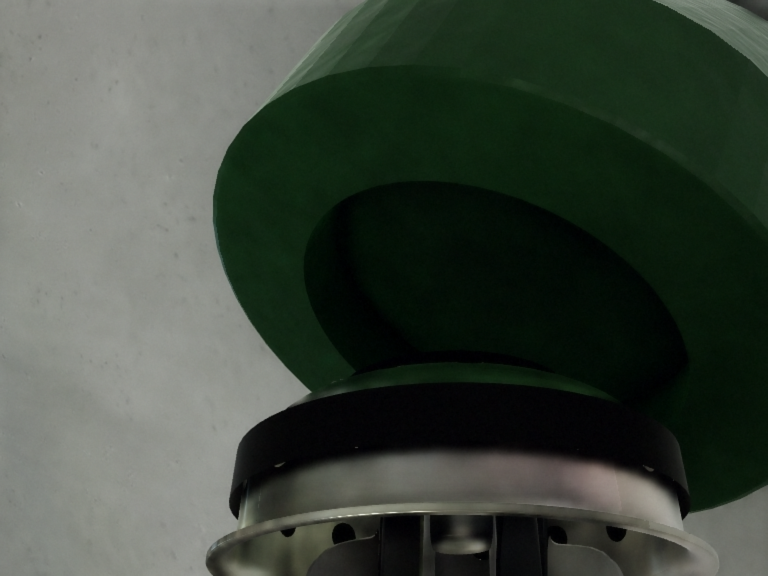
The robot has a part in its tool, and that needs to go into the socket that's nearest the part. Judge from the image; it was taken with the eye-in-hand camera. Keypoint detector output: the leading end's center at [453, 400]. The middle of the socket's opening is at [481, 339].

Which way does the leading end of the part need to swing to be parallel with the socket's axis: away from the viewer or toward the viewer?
away
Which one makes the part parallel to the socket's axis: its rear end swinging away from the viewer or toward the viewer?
toward
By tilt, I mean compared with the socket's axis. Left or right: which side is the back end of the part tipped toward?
Right
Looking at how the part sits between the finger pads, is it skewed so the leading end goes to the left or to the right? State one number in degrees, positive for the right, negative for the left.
0
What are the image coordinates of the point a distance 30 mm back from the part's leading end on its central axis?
[456, 569]
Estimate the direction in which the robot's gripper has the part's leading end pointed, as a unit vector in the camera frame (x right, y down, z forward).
[0.02, -0.87, 0.50]
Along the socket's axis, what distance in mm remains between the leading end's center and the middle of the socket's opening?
15.1 mm
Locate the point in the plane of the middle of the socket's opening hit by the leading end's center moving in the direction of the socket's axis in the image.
[481, 339]
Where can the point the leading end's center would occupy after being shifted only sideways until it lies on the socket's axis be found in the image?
[452, 399]
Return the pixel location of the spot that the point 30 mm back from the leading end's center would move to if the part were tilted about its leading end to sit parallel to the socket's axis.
[385, 542]
